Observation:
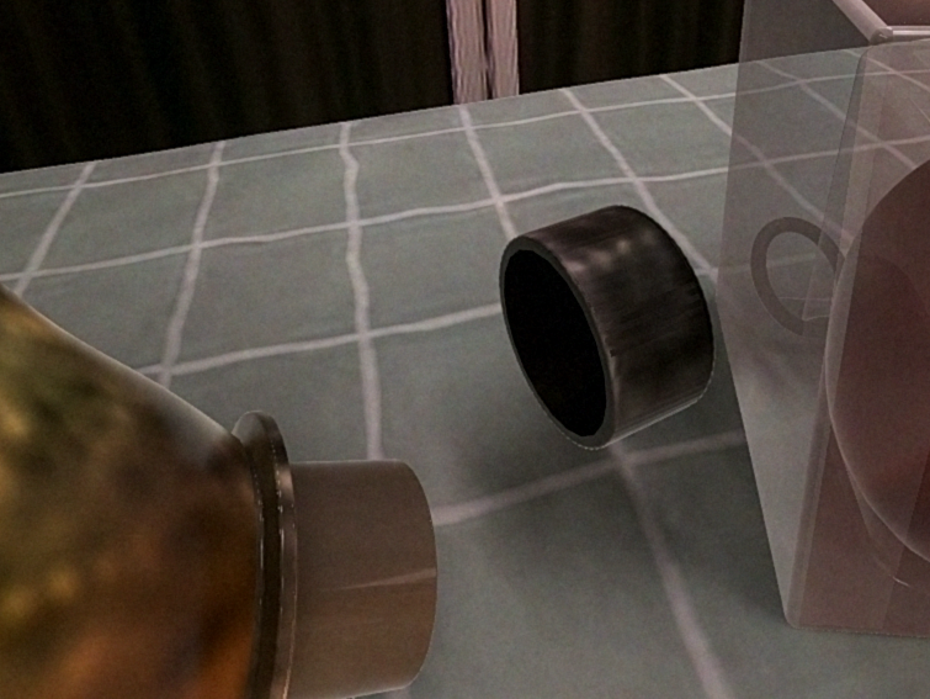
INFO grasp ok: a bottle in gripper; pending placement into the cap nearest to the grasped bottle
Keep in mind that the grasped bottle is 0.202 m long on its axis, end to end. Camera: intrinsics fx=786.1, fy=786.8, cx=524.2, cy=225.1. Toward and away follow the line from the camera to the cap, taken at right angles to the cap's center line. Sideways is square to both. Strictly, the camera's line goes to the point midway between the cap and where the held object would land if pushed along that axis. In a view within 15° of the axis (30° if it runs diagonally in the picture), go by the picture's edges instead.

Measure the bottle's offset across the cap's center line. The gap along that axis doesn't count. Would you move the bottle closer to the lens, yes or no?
No
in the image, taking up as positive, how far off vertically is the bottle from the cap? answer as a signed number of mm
-17 mm
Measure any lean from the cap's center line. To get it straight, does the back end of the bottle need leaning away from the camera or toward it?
Away from the camera
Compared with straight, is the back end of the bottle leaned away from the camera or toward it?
Toward the camera
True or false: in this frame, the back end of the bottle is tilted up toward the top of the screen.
True
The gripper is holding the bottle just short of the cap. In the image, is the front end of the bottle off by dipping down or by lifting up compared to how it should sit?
down
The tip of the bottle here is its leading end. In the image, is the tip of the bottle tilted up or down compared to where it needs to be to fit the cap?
down
